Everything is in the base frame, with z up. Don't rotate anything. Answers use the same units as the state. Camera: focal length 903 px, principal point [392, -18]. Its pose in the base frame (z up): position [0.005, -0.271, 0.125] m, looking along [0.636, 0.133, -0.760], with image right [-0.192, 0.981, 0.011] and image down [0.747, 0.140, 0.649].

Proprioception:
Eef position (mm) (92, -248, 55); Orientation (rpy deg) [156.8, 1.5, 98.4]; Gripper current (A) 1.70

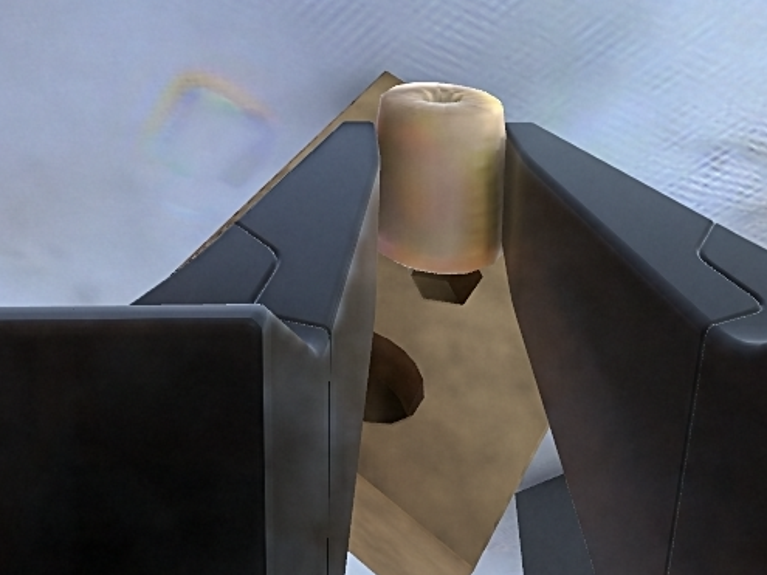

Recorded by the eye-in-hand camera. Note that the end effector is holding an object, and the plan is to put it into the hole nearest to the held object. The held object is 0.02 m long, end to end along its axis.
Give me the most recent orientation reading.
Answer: [156.8, 1.5, 98.4]
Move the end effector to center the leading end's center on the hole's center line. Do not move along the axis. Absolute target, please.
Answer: (92, -251, 55)
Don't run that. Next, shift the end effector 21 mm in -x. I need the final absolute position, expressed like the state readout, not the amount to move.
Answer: (71, -248, 55)
